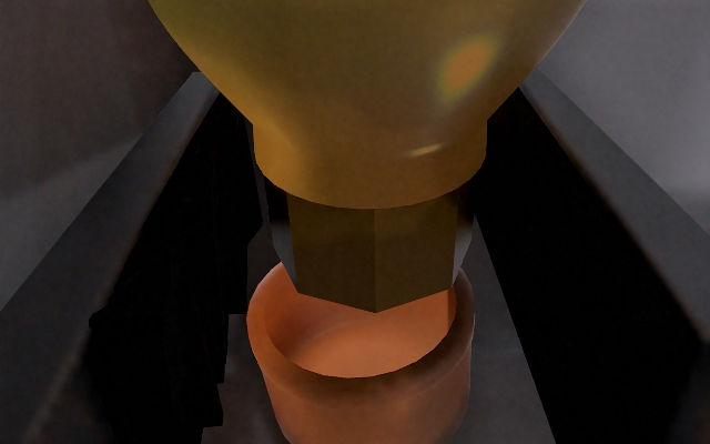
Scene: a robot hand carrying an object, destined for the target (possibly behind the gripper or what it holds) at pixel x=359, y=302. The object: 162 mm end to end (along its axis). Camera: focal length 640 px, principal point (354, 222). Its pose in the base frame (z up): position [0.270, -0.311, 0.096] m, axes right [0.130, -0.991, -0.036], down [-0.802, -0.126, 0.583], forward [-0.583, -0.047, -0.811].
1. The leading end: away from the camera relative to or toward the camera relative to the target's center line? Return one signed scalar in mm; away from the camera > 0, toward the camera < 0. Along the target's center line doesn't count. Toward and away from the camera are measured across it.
+1.4
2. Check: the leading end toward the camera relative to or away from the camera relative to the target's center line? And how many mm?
Away, 1.4 mm
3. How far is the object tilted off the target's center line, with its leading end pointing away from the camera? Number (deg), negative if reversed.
+1
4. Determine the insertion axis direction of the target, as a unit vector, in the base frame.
[-0.97, -0.23, -0.01]
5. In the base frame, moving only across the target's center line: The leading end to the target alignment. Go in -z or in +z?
+z
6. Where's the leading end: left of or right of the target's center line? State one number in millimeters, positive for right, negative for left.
+2.6
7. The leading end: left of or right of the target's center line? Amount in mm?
Right, 2.6 mm
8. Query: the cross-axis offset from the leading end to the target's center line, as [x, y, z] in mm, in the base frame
[-0.6, 2.4, 1.7]
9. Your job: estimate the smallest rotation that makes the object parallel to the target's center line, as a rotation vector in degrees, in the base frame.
[0, 1, 4]
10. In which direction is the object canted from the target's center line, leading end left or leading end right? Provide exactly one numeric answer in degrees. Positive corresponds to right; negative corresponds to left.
-4
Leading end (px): (372, 243)
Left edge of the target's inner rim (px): (263, 313)
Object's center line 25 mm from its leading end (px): (369, 61)
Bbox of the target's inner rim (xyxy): [265, 243, 456, 377]
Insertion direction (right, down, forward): [0.10, 0.80, 0.59]
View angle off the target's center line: 47°
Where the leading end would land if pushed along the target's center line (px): (377, 292)
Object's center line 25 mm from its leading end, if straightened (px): (352, 61)
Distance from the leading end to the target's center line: 3.0 mm
